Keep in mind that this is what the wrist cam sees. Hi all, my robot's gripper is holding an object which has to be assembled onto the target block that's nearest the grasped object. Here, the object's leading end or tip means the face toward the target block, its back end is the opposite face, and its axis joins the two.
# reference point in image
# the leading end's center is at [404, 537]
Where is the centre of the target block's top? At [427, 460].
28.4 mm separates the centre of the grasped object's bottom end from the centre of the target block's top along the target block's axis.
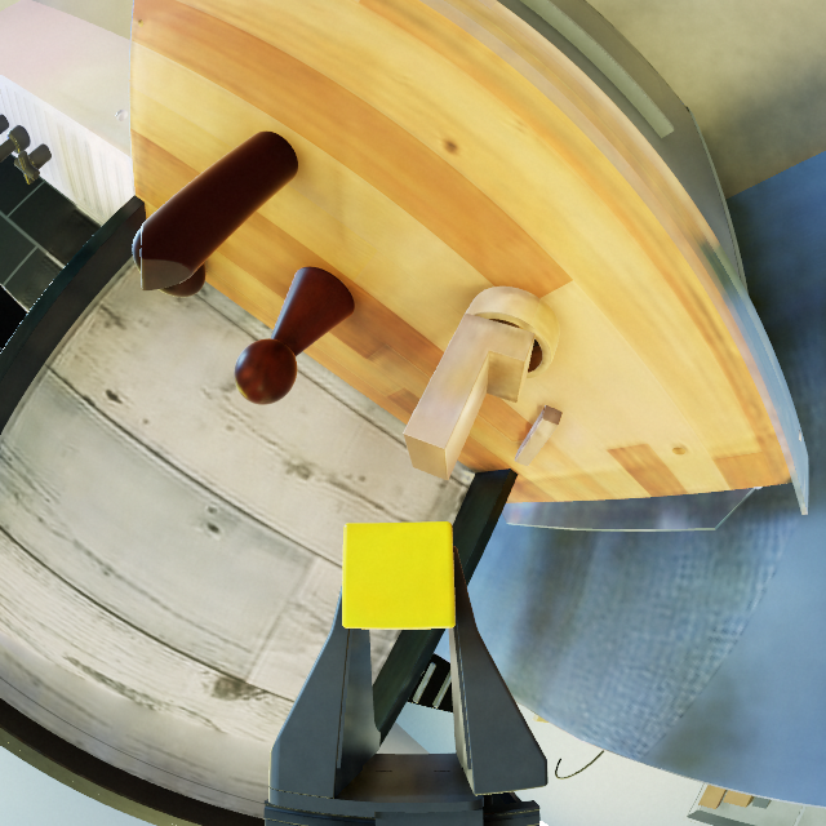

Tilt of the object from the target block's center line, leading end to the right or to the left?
left
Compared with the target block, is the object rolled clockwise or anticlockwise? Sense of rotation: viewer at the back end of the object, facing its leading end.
clockwise
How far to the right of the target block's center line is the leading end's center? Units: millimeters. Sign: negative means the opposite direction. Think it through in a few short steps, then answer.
Leading end at [404, 537], target block at [427, 460]
Gap along the axis ≈ 28.4 mm
Pushed straight on, it lands at [438, 465]
Its miss has a component of 12.3 px to the right
Scale that way ≈ 2.83 px/mm
Offset = 12.3 / 2.83 = 4.3 mm
=> 4.3
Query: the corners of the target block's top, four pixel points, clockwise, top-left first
[401, 433], [445, 450], [449, 482], [412, 467]
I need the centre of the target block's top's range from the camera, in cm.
14.4 cm
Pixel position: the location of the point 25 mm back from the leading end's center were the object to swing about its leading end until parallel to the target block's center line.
[370, 604]
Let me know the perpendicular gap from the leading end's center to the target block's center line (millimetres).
4.3 mm
